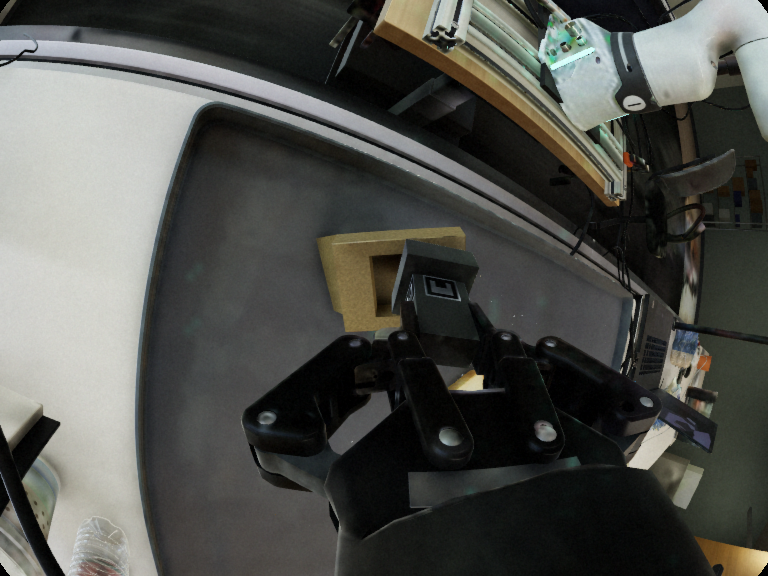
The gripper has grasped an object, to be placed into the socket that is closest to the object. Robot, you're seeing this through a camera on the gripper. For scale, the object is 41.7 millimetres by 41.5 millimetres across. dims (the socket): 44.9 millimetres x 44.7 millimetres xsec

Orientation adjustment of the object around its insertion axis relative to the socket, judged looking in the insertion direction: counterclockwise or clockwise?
counterclockwise
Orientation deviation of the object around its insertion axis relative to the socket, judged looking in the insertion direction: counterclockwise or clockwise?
clockwise
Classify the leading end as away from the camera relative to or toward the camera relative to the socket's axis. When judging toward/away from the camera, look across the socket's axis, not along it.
toward
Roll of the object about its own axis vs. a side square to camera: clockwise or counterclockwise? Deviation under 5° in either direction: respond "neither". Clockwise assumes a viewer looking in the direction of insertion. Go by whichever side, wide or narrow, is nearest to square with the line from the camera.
clockwise
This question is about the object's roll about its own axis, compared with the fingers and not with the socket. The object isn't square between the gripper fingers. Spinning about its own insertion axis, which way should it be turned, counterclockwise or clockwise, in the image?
counterclockwise
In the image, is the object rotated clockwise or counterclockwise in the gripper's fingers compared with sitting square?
clockwise
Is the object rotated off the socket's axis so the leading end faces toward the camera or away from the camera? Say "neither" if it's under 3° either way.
toward
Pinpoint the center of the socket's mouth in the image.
(406, 286)
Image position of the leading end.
(431, 274)
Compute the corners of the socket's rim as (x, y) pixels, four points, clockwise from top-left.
(368, 256), (440, 251), (440, 313), (375, 317)
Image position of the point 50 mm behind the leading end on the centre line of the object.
(441, 327)
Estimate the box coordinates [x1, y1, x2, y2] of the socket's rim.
[368, 251, 440, 317]
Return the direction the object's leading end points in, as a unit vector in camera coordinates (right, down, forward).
[0.02, -0.56, 0.83]
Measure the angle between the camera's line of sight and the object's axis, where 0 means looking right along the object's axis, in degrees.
32°
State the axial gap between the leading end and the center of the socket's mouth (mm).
6.6 mm
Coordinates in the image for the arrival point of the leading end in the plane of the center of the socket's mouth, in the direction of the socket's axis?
(430, 270)
